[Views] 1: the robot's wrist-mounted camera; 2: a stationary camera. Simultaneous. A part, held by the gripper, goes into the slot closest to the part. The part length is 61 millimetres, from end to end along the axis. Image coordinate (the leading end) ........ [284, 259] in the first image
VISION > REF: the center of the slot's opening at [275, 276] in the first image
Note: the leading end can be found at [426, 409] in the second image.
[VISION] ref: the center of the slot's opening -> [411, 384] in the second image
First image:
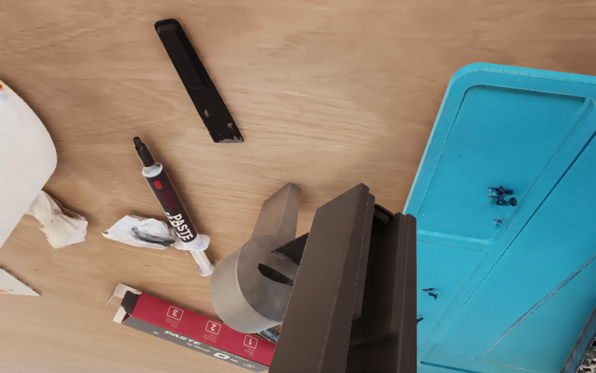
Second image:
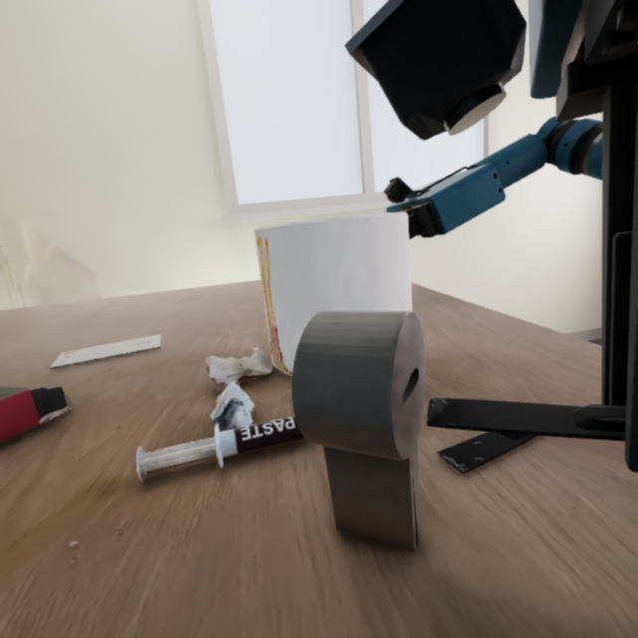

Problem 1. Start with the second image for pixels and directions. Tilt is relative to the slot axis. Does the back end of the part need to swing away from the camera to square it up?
Yes

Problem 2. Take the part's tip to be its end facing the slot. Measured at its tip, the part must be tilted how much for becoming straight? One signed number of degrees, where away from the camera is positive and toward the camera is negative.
-2°

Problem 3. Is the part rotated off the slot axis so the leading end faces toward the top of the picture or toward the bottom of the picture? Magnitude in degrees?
Down, 3°

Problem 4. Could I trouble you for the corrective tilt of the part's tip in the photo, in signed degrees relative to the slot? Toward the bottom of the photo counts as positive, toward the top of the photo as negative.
-3°

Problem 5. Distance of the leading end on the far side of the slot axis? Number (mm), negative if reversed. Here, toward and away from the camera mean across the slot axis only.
2.6

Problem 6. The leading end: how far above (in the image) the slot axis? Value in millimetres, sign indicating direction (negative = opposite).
-6.1

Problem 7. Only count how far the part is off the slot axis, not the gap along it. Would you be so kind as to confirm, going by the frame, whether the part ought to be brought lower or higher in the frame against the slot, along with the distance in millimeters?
Higher, 6.1 mm
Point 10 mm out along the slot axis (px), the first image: [289, 268]
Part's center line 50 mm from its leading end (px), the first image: [363, 222]
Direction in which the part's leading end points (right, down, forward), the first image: [-0.56, 0.38, 0.74]
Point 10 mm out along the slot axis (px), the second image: [452, 387]
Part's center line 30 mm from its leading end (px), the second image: [565, 418]
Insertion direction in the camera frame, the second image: [-0.89, -0.01, 0.45]
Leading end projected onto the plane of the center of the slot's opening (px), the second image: [412, 408]
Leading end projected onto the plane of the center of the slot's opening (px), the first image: [279, 262]

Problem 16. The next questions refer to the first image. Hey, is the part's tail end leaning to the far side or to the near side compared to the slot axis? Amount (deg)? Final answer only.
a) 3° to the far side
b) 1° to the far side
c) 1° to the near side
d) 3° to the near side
d
